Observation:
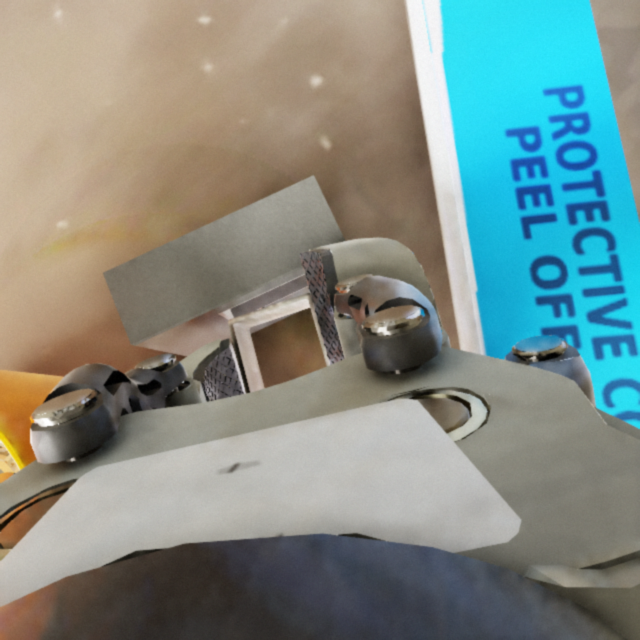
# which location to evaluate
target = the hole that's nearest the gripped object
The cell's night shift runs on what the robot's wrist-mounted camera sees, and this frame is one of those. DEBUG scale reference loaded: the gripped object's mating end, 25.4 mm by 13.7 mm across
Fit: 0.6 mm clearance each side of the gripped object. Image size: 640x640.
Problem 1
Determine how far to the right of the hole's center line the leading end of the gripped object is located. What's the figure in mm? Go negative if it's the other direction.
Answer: 0

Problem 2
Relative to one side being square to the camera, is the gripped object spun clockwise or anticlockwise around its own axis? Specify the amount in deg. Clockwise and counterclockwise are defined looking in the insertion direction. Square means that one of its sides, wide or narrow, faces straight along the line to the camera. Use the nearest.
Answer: Anticlockwise, 14°

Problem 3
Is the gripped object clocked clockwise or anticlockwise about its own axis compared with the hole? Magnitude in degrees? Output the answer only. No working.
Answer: Anticlockwise, 8°

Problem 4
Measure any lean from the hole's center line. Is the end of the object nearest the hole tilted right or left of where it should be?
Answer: right

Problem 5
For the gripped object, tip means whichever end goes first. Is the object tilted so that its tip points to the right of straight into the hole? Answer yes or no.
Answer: yes

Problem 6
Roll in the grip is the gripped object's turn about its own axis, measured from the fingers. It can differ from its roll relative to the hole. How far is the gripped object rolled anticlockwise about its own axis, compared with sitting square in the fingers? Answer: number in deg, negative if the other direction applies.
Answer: 10
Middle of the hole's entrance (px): (270, 297)
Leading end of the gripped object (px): (275, 309)
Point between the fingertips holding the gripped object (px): (284, 349)
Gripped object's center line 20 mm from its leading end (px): (294, 375)
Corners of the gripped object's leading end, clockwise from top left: (227, 320), (310, 291), (320, 299), (243, 325)
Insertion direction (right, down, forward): [-0.41, -0.90, 0.15]
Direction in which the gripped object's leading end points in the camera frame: [-0.28, -0.94, 0.17]
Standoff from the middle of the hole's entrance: 4 mm
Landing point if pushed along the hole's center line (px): (269, 297)
